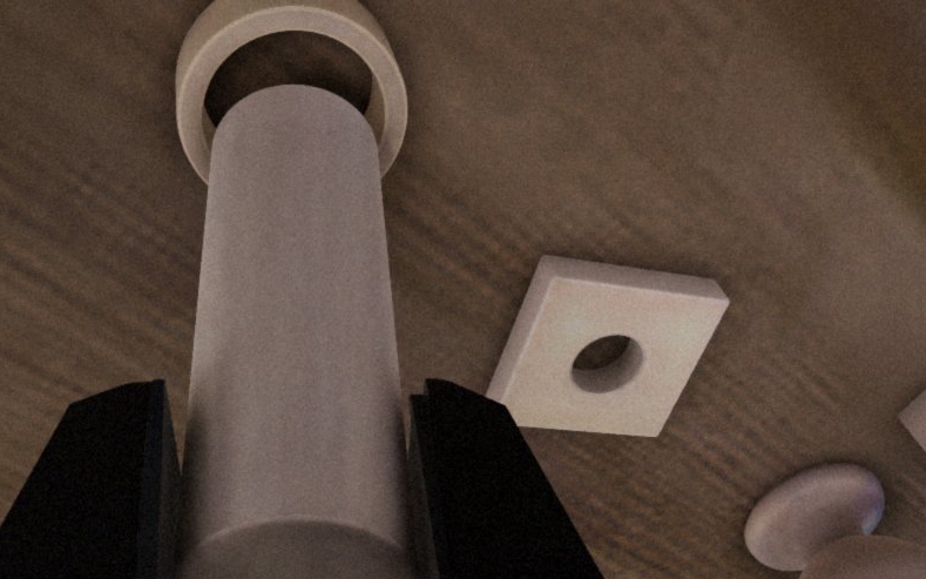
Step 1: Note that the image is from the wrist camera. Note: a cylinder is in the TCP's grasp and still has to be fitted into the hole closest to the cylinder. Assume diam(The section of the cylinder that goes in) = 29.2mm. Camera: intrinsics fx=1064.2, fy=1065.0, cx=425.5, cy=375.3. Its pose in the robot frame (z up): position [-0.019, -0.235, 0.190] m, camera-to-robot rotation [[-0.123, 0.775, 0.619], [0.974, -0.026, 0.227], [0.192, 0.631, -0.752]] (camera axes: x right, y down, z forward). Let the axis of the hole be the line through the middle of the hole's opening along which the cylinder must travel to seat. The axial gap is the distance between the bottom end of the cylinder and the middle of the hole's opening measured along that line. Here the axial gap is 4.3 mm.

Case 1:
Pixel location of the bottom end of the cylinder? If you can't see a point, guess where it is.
[295, 157]
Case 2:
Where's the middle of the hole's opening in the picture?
[295, 121]
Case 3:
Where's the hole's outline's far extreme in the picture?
[312, 200]
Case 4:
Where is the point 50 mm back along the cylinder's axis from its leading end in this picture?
[297, 355]
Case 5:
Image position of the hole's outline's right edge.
[386, 103]
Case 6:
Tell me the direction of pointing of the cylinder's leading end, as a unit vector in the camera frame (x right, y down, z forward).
[-0.09, -0.71, 0.69]
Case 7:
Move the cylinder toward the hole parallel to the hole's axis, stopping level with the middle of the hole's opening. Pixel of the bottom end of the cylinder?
[293, 145]
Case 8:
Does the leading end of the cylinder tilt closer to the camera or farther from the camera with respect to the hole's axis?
closer
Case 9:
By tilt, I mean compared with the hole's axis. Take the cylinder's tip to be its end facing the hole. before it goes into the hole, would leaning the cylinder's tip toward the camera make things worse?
yes
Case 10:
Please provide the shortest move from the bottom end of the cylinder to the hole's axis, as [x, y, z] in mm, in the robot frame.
[-4.8, 0.2, 0.0]
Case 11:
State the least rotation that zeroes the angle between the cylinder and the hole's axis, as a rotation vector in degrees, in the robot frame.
[-5, -7, 0]
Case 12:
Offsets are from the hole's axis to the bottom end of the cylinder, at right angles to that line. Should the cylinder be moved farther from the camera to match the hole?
No
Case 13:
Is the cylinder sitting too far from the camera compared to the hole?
Yes
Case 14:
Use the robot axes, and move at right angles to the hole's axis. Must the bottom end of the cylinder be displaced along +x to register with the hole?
no
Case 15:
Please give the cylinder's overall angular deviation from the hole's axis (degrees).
8.3°
